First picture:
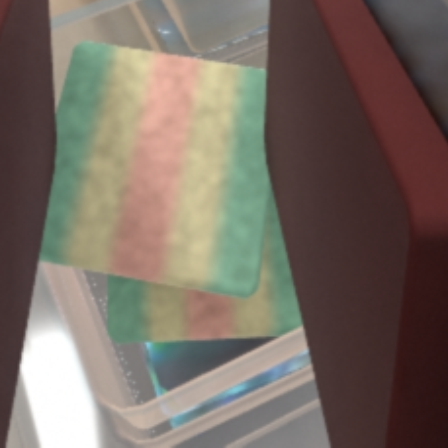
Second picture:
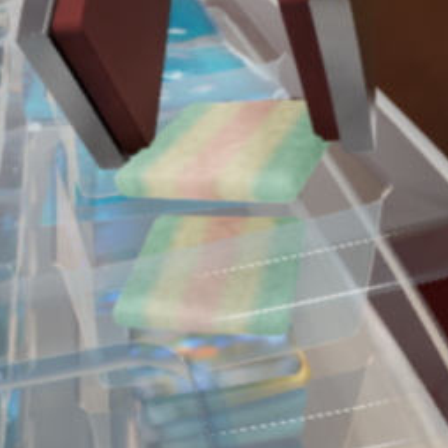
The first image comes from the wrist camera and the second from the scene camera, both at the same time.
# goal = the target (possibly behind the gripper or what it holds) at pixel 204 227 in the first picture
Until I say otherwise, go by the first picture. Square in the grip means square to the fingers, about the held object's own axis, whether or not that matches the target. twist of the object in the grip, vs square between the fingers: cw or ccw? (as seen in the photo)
cw

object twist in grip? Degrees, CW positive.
+11°

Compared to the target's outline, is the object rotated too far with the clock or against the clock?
with

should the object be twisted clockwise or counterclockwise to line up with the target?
counterclockwise

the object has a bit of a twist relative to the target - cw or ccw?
cw

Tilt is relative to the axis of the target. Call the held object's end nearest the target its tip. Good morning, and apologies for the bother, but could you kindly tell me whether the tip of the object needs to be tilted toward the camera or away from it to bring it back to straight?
Toward

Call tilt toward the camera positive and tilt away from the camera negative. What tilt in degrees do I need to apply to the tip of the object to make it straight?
+4°

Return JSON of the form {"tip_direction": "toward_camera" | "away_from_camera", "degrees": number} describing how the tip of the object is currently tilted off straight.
{"tip_direction": "away_from_camera", "degrees": 4}

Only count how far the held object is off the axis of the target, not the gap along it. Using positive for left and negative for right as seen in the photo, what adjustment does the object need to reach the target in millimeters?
-4 mm

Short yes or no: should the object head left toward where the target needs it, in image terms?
No

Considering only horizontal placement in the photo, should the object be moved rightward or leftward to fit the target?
It should be moved rightward.

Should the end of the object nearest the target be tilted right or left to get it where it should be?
right
